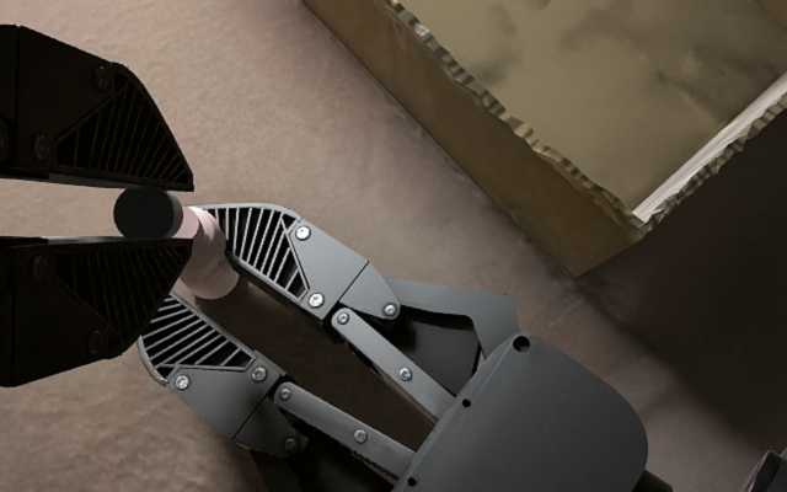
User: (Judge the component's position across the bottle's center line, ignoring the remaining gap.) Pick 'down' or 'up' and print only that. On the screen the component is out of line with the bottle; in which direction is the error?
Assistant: down
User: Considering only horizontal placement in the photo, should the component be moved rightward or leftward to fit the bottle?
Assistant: It should be moved rightward.
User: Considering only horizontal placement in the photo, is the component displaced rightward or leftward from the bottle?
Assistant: It's displaced leftward.
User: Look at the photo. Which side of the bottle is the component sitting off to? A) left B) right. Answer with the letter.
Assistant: A
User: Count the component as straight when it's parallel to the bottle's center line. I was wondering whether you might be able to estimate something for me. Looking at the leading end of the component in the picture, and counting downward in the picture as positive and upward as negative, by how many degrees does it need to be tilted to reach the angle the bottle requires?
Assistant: +15°
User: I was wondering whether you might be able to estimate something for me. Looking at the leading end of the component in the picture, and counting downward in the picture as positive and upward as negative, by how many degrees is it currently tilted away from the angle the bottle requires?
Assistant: -15°
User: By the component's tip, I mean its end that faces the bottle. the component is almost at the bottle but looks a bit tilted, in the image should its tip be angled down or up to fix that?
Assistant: its tip should be angled down.
